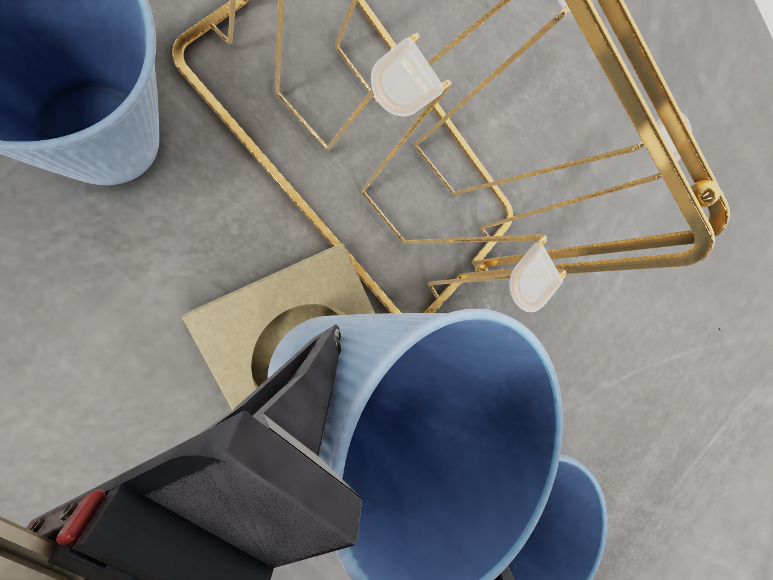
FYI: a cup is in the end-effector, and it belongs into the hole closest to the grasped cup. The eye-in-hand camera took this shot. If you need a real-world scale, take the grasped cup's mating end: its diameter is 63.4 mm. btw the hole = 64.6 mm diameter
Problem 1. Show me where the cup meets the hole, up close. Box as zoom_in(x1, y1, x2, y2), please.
zoom_in(130, 190, 500, 560)
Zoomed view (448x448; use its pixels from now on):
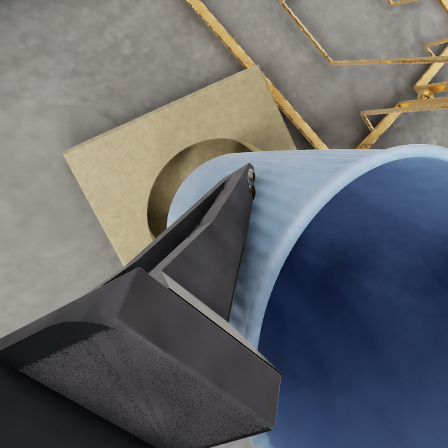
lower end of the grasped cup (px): [233, 219]
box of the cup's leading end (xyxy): [166, 152, 292, 286]
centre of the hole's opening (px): [221, 208]
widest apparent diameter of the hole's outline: 146 px
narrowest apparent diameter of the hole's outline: 136 px
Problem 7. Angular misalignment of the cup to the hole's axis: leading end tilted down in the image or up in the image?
up
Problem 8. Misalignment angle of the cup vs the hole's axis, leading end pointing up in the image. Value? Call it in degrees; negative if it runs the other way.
+3
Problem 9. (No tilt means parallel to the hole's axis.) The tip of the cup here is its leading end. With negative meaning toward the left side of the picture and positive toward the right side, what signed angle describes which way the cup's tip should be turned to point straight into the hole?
+10°
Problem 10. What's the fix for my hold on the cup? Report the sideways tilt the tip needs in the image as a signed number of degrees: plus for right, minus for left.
10°
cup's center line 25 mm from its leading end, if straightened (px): [248, 232]
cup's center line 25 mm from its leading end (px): [259, 235]
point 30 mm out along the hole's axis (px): [235, 221]
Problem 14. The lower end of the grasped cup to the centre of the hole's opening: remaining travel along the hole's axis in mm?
Can't tell exactly from nearly end-on: roughly 1 to 25 mm. A side view would help.
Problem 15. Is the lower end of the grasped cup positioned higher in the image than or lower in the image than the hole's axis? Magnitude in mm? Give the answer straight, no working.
1.0 mm lower
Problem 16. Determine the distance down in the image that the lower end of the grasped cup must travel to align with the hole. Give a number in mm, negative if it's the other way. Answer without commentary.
-1.0
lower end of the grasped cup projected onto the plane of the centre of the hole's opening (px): [223, 210]
